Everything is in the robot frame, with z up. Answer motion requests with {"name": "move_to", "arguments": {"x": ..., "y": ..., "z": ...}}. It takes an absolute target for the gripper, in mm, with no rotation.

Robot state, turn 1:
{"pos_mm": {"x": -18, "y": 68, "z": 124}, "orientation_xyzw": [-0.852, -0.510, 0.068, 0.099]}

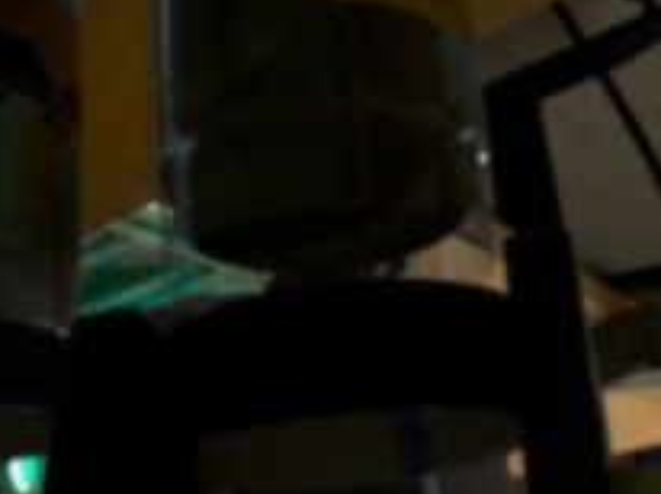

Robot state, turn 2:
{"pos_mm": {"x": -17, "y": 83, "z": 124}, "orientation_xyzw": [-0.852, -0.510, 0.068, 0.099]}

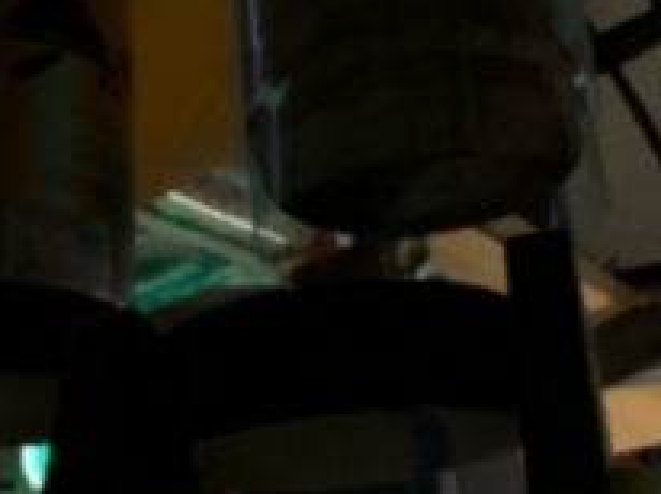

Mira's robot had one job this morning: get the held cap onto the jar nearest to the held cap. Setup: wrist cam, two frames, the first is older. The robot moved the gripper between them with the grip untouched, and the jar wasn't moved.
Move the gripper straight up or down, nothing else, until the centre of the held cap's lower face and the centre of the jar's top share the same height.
{"name": "move_to", "arguments": {"x": -17, "y": 83, "z": 108}}
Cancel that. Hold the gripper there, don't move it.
{"name": "move_to", "arguments": {"x": -17, "y": 83, "z": 124}}
